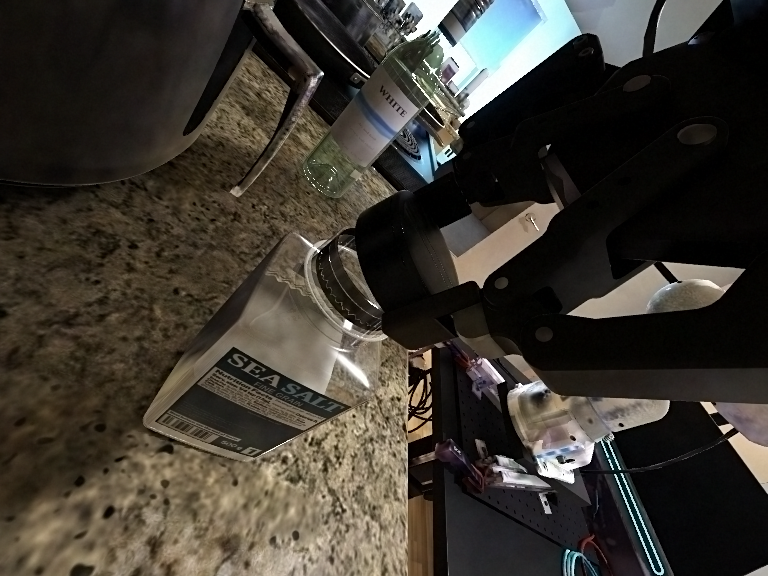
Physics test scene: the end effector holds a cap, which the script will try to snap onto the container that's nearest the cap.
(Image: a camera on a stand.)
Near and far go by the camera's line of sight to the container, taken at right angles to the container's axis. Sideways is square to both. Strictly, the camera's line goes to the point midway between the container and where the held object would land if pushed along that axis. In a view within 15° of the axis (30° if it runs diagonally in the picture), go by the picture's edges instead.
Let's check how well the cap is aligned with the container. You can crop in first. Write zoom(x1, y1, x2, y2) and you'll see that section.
zoom(260, 170, 450, 360)
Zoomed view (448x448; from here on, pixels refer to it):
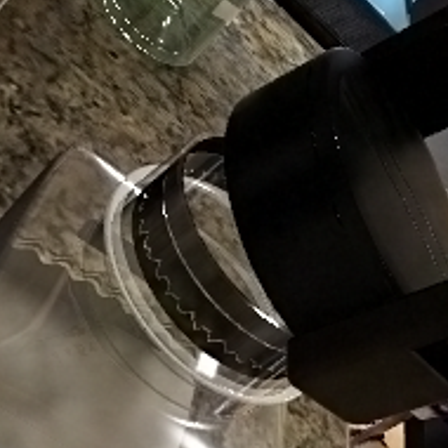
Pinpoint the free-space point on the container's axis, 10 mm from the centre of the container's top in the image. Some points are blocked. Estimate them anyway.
(316, 203)
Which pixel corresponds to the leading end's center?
(314, 232)
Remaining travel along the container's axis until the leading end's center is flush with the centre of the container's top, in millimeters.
7.3 mm
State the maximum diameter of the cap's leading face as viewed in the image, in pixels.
302 px
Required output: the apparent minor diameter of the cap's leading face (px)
124 px
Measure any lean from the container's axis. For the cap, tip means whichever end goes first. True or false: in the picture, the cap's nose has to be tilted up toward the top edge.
False
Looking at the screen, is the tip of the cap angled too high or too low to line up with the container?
Too high
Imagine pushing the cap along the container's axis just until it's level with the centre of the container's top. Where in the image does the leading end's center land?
(287, 253)
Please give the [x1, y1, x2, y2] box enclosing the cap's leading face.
[221, 94, 385, 376]
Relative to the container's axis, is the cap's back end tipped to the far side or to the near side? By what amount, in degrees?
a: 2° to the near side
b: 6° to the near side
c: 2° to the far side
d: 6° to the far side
c
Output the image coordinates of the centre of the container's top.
(279, 233)
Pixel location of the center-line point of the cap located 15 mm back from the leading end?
(386, 201)
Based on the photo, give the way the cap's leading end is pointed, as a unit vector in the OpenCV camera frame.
[-0.83, 0.34, 0.45]
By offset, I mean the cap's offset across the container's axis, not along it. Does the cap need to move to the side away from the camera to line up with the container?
Yes
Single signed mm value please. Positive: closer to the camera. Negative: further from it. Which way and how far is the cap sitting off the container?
2.5
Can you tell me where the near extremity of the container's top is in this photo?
(221, 277)
